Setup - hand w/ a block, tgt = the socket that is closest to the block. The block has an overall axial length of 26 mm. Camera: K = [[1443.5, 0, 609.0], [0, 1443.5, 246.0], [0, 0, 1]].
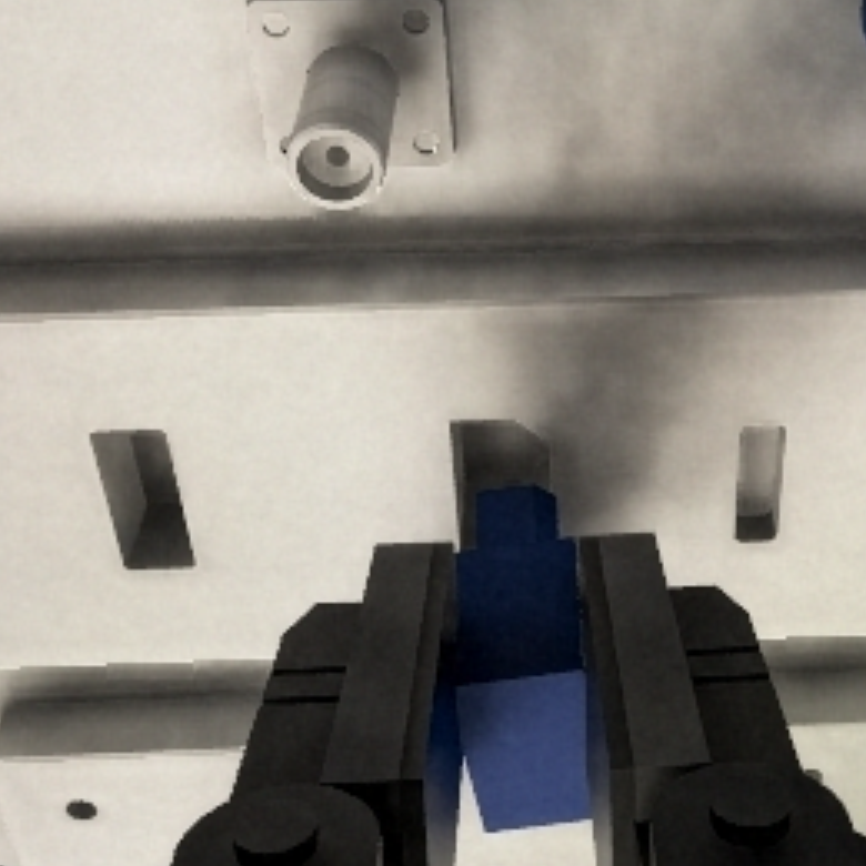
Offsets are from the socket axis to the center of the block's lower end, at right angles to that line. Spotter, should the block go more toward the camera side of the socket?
Yes
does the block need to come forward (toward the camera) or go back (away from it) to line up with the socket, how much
forward, 4.7 mm
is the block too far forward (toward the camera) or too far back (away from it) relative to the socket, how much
too far back, 4.7 mm
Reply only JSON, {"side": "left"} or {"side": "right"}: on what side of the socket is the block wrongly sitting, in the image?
{"side": "right"}
